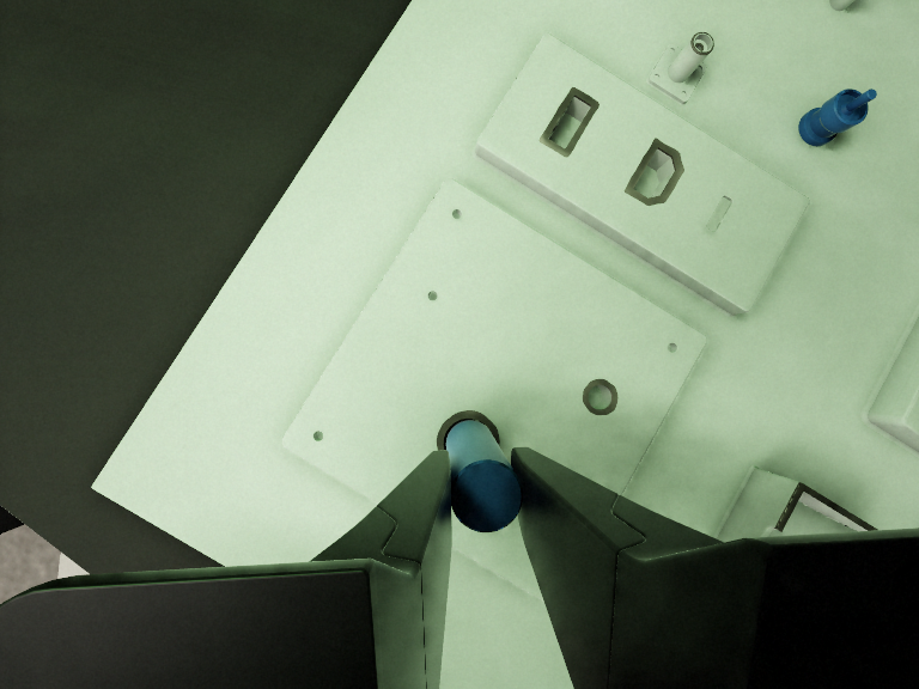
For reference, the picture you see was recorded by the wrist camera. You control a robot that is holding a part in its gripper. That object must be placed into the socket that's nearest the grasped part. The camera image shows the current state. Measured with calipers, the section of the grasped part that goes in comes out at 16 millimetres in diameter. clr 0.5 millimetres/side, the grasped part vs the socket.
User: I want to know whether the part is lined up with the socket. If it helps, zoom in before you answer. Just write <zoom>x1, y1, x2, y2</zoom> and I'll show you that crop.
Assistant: <zoom>400, 370, 530, 500</zoom>
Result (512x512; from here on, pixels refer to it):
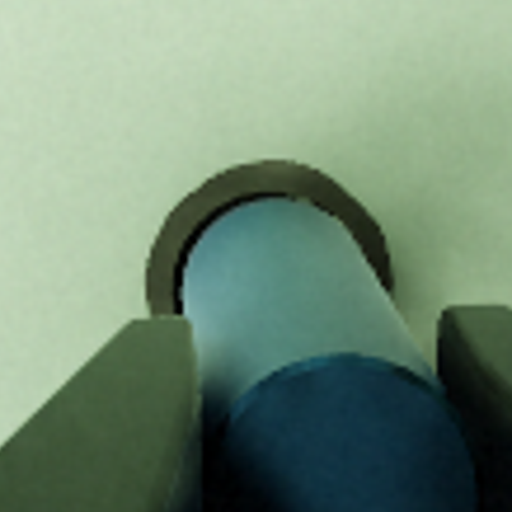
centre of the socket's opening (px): (269, 289)
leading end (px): (275, 290)
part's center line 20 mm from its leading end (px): (296, 353)
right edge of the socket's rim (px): (367, 288)
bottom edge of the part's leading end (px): (275, 384)
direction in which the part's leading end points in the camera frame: [-0.05, 0.01, 1.00]
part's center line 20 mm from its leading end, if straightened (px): (297, 343)
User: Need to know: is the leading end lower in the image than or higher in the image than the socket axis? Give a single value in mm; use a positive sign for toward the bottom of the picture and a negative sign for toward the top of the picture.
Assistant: -0.5
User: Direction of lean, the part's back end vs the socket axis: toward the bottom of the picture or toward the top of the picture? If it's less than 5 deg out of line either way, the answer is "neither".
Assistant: neither
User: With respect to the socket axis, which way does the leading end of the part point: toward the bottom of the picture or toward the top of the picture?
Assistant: up
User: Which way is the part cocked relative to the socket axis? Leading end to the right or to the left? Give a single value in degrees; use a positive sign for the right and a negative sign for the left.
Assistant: 0
